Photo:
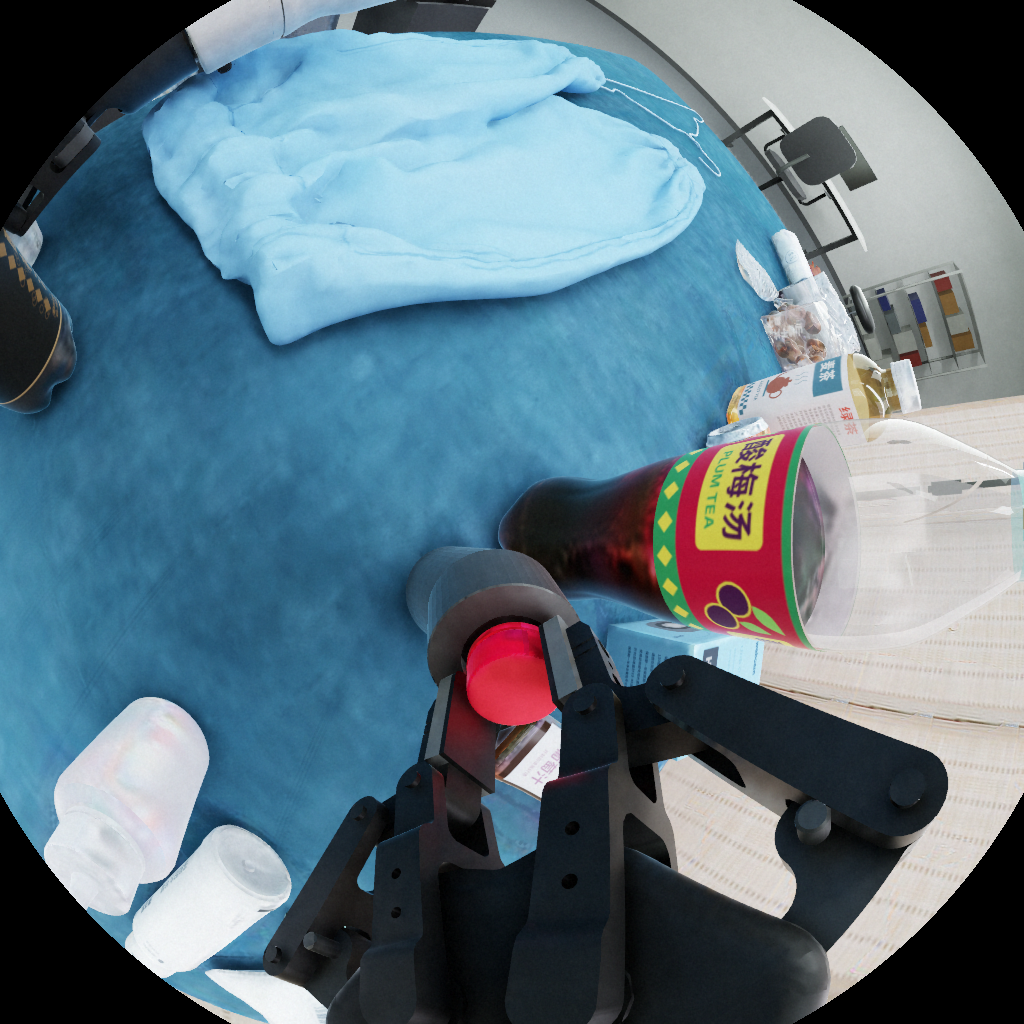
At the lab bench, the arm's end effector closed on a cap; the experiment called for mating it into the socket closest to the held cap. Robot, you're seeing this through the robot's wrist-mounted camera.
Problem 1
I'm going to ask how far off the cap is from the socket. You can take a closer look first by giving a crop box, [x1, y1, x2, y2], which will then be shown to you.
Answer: [420, 570, 590, 740]
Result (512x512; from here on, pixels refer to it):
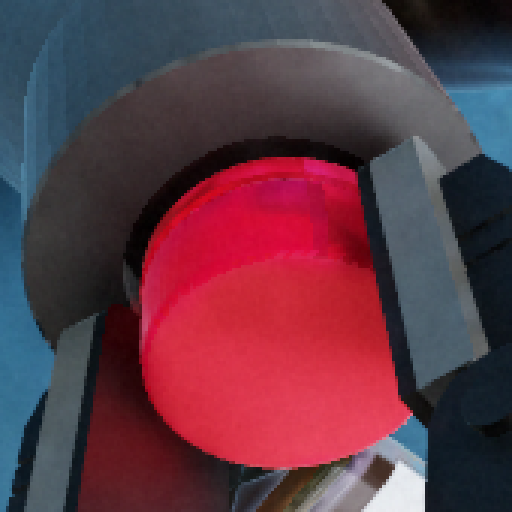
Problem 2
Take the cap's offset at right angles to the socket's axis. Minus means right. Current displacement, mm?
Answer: -1.5 mm
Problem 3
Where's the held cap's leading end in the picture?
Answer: [285, 275]
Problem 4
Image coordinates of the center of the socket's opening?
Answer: [266, 260]
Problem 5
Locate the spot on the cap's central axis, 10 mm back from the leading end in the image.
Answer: [290, 332]
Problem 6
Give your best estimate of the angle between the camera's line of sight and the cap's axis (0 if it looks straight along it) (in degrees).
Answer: 37.3
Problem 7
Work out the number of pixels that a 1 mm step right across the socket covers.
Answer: 8.9
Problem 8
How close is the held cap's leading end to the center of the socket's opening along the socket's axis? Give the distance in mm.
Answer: 3.2 mm
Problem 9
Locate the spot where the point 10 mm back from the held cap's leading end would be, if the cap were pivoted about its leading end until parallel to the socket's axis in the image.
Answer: [303, 328]
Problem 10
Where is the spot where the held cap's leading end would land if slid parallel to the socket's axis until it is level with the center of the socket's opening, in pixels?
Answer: [280, 258]
